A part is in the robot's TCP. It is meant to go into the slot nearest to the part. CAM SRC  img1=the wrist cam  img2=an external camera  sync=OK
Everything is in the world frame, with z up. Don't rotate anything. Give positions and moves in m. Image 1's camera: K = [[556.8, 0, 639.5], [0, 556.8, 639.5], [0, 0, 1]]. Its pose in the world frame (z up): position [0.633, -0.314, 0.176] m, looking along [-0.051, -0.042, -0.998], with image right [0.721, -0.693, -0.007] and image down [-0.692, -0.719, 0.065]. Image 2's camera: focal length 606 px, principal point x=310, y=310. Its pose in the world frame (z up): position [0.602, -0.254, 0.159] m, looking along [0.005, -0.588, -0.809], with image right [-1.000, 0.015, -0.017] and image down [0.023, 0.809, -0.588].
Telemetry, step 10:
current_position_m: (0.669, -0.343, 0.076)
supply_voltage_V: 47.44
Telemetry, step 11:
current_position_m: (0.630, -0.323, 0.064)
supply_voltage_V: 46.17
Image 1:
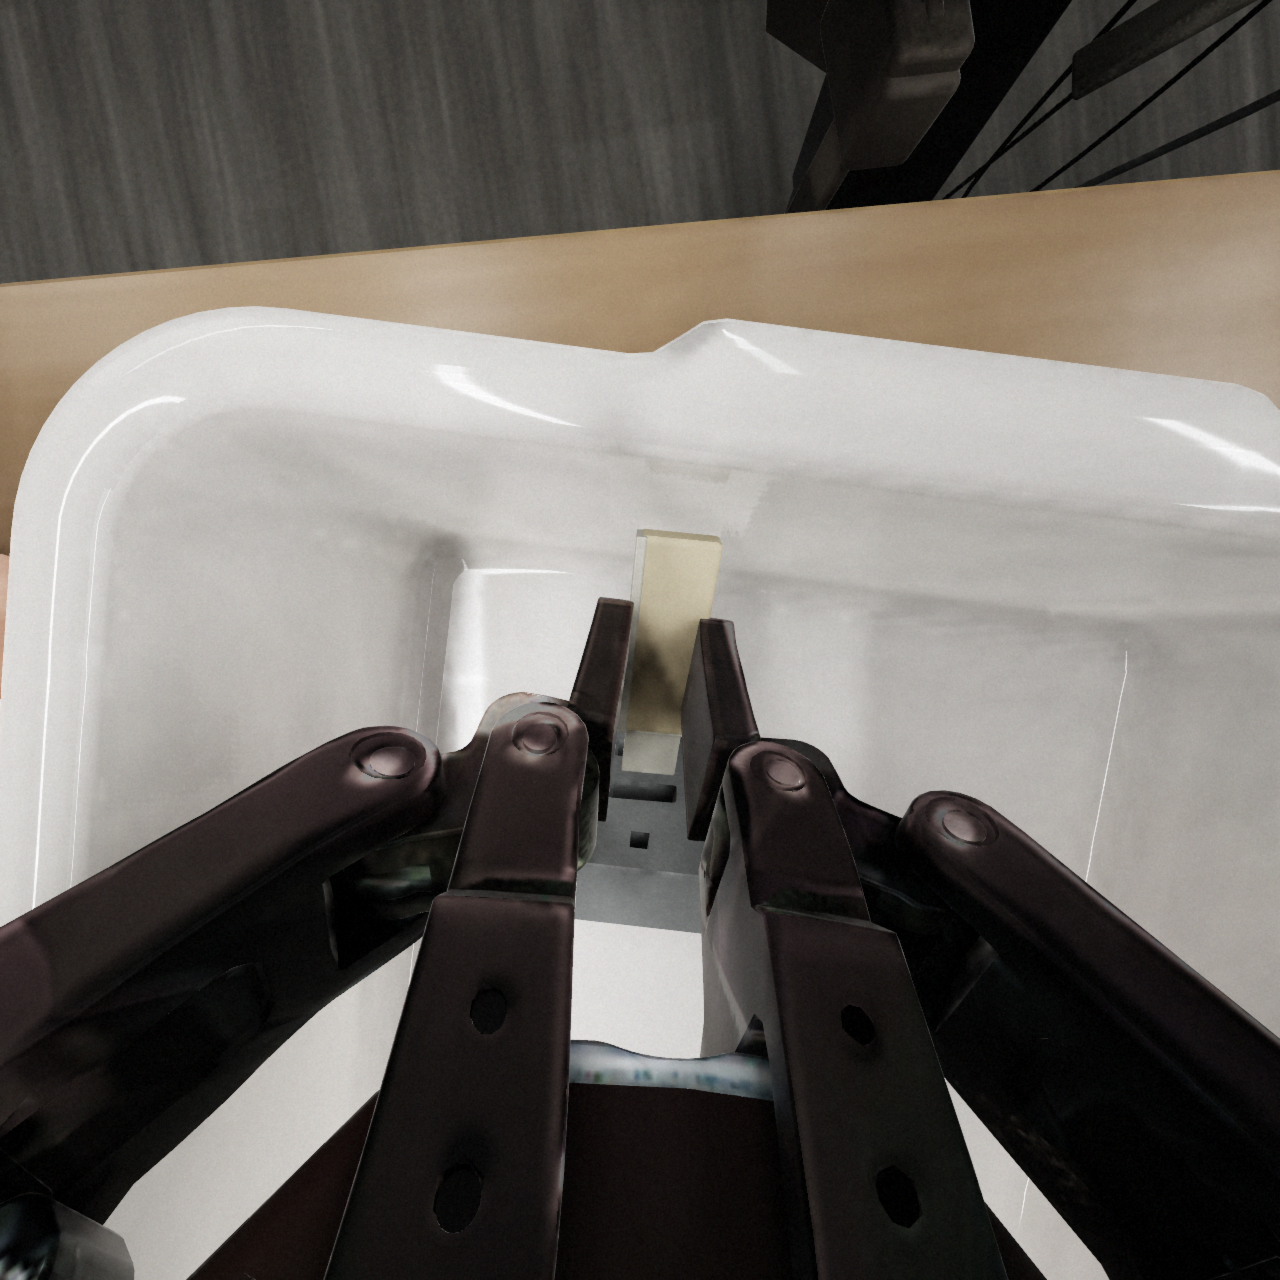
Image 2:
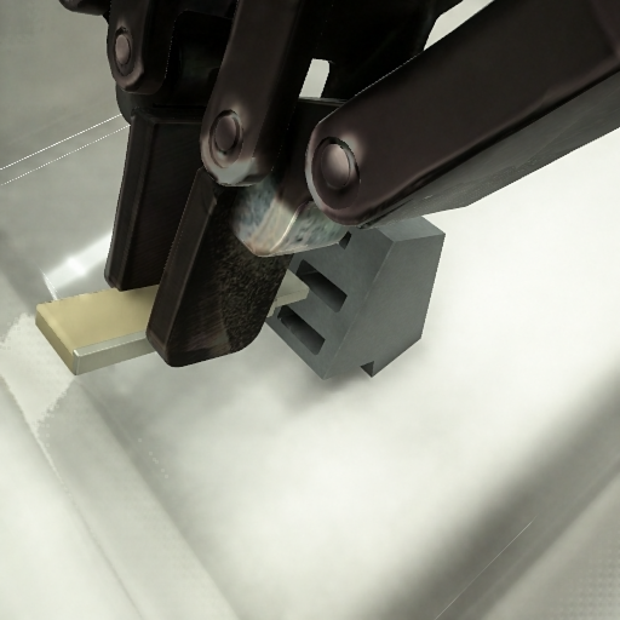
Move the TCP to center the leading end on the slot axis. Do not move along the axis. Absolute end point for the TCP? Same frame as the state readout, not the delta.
(0.632, -0.322, 0.060)
